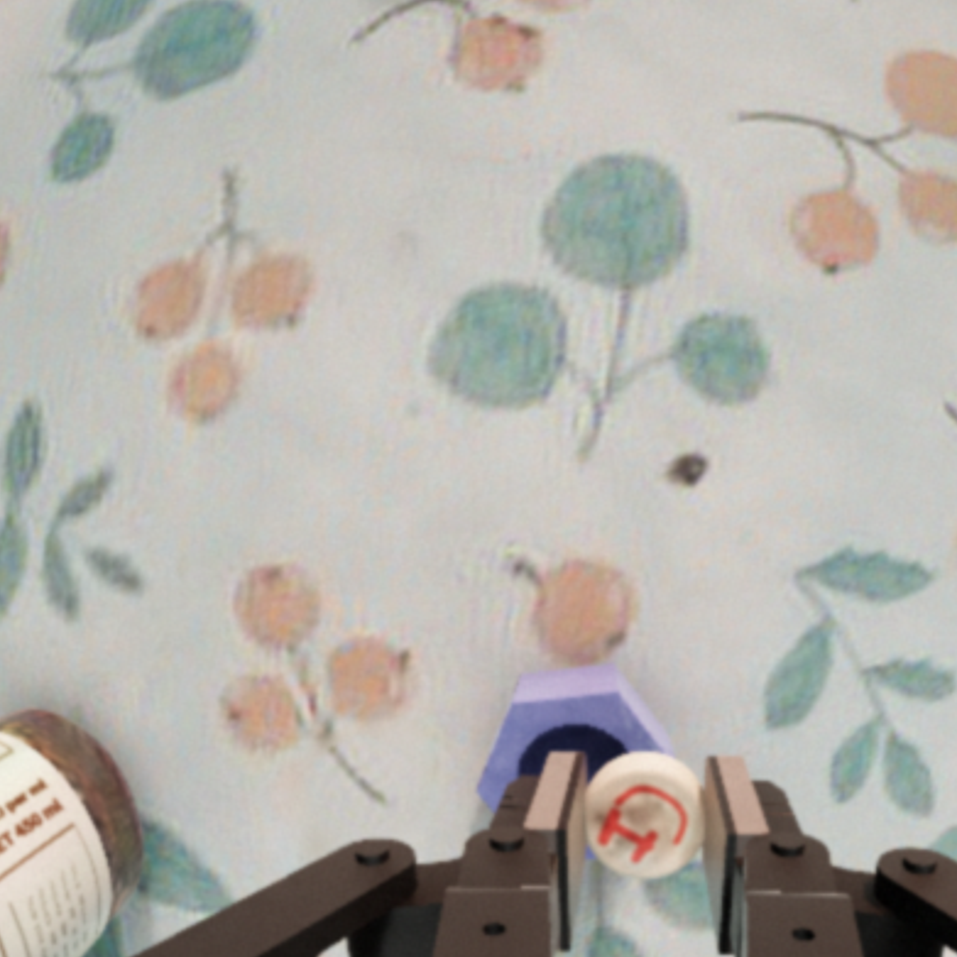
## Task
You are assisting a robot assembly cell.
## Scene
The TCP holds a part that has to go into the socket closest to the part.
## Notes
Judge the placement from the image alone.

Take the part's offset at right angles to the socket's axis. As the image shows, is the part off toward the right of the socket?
Yes

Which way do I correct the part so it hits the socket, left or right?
left

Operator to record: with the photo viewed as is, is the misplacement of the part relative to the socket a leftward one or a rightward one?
Rightward

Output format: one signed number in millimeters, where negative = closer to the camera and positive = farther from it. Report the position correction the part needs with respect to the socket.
-0.8

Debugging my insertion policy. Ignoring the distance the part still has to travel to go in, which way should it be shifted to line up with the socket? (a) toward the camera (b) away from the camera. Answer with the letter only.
a

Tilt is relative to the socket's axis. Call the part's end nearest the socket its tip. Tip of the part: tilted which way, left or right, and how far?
5° to the right

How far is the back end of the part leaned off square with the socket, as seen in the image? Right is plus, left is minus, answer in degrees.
-5°

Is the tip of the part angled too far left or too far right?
Too far right
